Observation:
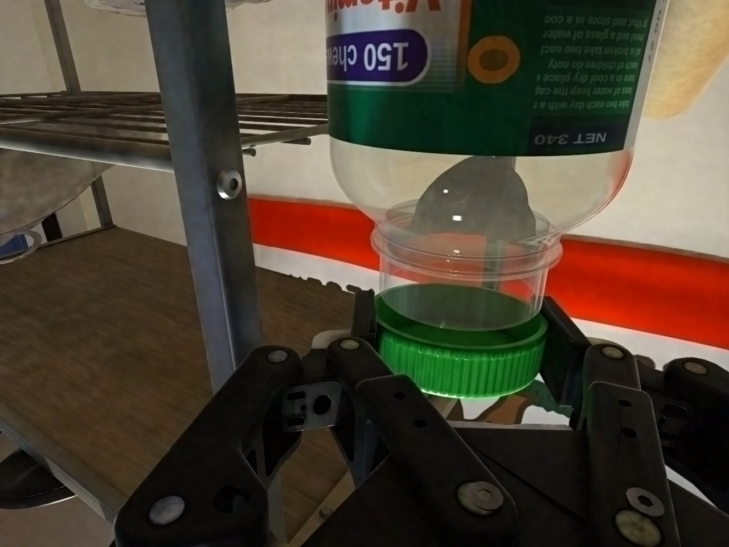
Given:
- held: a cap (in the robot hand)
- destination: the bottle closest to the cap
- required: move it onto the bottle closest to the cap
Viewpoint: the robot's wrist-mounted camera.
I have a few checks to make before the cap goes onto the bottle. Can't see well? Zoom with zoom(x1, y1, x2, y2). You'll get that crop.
zoom(330, 130, 620, 420)
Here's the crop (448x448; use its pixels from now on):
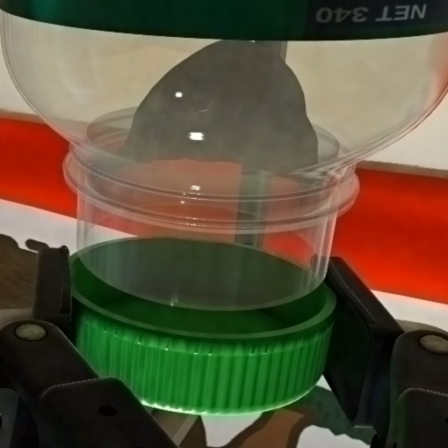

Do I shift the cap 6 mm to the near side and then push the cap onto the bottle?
Not yet. Swing the cap's back end 6.8° to the far side, pivoting on its leading end. Then make that move, and guide it straight on.
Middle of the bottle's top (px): (198, 249)
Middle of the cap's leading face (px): (193, 277)
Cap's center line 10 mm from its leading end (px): (189, 319)
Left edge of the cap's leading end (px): (61, 264)
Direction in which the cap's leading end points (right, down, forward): [0.03, -0.95, -0.30]
